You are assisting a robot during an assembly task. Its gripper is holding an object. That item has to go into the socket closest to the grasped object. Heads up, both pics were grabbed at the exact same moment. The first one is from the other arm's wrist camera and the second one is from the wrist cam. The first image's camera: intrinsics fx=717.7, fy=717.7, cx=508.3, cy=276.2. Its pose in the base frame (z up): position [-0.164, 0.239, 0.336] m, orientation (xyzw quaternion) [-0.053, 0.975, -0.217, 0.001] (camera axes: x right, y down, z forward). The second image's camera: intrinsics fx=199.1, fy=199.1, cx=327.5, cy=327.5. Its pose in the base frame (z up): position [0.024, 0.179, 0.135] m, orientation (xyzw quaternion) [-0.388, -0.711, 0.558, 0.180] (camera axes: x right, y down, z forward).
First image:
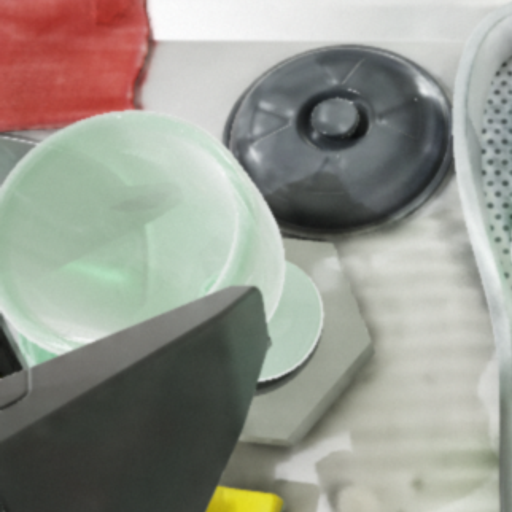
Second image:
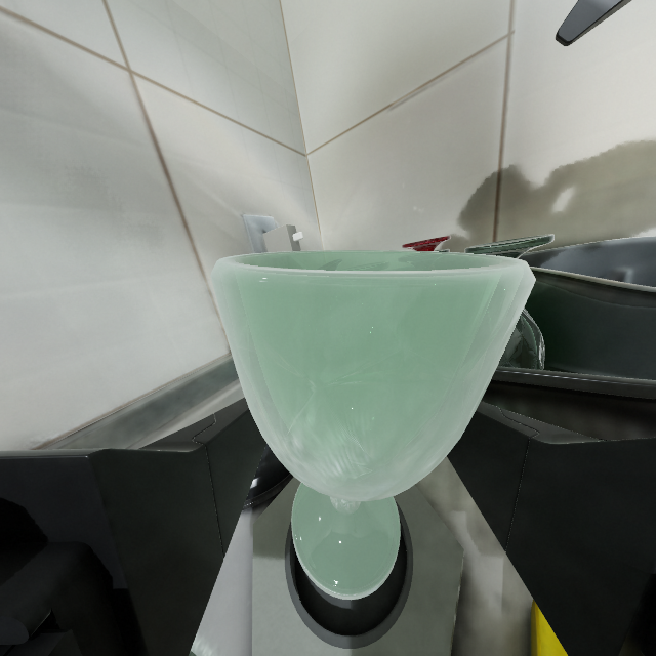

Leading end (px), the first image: (259, 318)
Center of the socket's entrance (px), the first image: (251, 328)
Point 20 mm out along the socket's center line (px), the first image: (238, 314)
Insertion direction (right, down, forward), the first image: [-0.02, 0.42, 0.91]
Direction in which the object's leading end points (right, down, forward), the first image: [-0.04, 0.24, 0.97]
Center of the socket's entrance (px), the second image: (346, 534)
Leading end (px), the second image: (344, 513)
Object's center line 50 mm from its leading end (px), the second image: (347, 462)
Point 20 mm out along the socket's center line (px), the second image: (340, 513)
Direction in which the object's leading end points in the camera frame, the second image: [0.01, 0.92, 0.40]
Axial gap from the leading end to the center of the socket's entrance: 0.66 cm
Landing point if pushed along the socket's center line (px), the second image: (346, 520)
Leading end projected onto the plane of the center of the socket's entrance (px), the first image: (263, 322)
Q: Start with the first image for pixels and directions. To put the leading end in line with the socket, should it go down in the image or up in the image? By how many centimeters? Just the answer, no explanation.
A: Down, 0.33 cm
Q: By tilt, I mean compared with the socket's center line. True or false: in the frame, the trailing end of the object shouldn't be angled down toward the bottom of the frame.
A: True
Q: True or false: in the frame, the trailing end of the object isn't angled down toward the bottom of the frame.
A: False
